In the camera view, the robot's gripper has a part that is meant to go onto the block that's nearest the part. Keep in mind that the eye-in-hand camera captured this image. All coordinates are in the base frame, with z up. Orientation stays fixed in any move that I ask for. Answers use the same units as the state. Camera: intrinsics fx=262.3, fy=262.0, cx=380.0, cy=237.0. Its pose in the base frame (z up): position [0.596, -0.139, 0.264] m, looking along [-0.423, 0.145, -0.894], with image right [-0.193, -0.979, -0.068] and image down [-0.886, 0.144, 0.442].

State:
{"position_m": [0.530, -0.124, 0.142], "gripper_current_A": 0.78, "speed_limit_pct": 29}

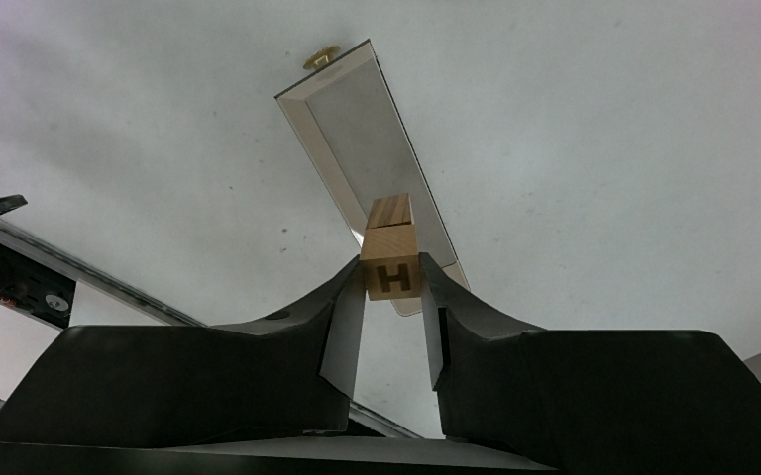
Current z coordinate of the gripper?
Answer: 0.142
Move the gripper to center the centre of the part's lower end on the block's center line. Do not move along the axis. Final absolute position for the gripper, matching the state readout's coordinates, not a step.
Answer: [0.528, -0.123, 0.142]
